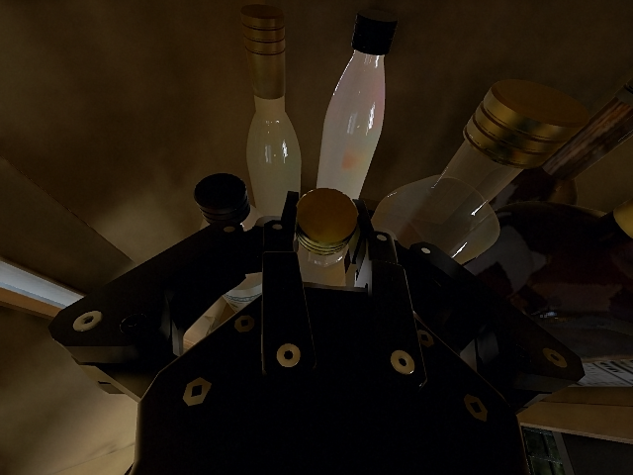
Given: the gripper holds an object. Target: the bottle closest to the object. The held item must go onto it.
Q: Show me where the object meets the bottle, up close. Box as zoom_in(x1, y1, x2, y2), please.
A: zoom_in(270, 180, 390, 300)
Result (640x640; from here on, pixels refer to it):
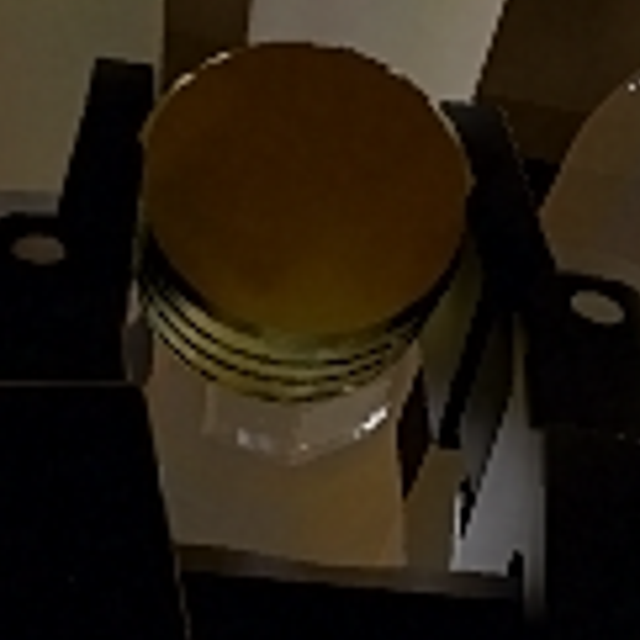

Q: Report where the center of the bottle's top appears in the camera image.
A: [295, 296]

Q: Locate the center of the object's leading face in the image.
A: [284, 257]

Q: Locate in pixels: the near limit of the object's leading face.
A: [253, 400]

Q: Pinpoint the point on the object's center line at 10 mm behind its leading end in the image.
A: [296, 216]

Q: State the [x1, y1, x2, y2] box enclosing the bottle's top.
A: [155, 188, 434, 420]

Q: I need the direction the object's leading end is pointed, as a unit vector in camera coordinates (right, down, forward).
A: [-0.09, 0.38, 0.92]

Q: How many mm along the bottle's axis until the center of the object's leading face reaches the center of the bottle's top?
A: 6.5 mm

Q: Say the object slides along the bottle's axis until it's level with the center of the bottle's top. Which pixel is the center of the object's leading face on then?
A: [278, 290]

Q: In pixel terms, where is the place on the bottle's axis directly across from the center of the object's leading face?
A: [302, 264]

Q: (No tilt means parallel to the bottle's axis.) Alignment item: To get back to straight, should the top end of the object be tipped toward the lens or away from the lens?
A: The top end should be tipped 11° away from the lens.

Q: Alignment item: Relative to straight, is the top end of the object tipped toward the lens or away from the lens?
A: The top end is tipped 11° toward the lens.

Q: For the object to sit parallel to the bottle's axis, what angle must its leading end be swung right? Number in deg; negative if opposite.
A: 2
